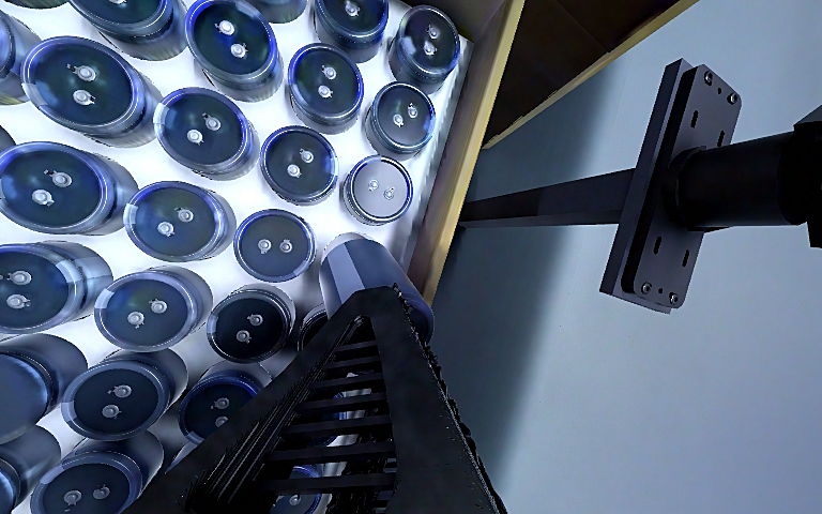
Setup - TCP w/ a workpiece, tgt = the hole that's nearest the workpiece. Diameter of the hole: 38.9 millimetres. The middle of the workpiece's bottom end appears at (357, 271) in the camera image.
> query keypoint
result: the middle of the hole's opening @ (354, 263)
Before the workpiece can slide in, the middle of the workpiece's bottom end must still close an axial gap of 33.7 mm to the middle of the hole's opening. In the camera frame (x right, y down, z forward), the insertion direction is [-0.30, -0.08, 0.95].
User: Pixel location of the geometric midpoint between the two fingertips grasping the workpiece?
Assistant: (394, 322)
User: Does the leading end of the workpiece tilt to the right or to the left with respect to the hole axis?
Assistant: Left
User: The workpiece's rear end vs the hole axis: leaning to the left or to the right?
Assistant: Right
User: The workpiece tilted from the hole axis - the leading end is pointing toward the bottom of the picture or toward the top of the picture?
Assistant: Up
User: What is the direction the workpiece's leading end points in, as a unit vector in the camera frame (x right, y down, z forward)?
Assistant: [-0.39, -0.46, 0.80]
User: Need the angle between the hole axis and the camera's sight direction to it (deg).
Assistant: 9
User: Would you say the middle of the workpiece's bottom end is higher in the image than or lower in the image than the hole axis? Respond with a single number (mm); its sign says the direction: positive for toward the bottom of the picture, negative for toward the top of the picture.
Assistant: +1
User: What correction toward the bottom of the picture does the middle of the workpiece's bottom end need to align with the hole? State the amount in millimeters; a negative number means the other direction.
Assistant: -1
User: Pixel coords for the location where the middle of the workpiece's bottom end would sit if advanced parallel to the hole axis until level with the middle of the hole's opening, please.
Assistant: (351, 264)
